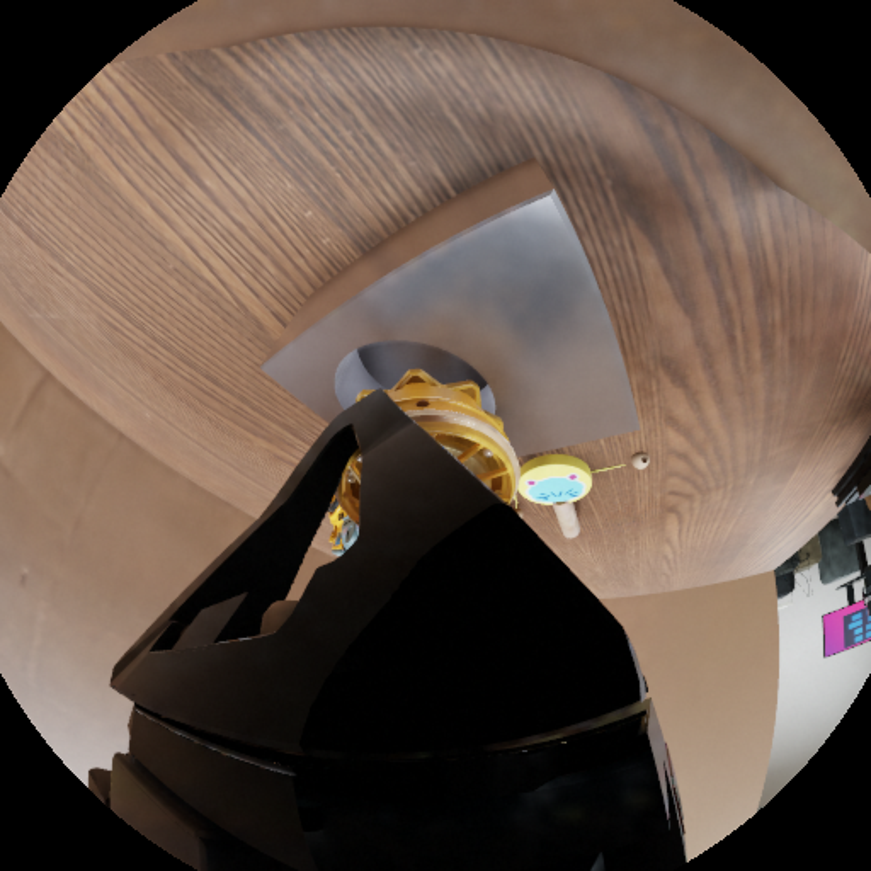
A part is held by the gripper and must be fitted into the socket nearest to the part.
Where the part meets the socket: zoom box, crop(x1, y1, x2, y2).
crop(290, 280, 580, 570)
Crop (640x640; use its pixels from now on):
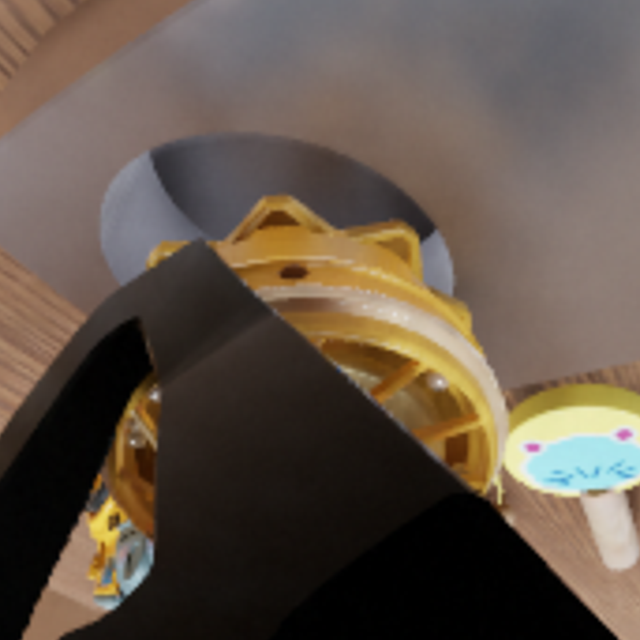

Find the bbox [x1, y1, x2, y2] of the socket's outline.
[100, 132, 453, 372]

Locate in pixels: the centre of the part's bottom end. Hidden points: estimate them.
(294, 347)

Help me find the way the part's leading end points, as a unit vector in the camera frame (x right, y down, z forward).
[-0.06, -0.65, 0.75]

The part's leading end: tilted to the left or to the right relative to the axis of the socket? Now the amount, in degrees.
left, 9.3°

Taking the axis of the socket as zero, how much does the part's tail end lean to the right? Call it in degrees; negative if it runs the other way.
9.3

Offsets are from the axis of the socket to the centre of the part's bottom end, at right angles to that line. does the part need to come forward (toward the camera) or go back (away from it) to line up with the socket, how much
forward, 4.4 mm

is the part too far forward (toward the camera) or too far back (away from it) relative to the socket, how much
too far back, 4.4 mm

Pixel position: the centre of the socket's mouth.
(270, 273)

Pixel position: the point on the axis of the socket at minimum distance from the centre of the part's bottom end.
(257, 321)

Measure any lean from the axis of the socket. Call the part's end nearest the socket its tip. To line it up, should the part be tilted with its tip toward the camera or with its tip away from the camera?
Tilt it 16.8° with its tip toward the camera.

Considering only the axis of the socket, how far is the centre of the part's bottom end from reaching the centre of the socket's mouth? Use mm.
8.7 mm

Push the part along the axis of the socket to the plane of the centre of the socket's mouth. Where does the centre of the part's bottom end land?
(304, 300)
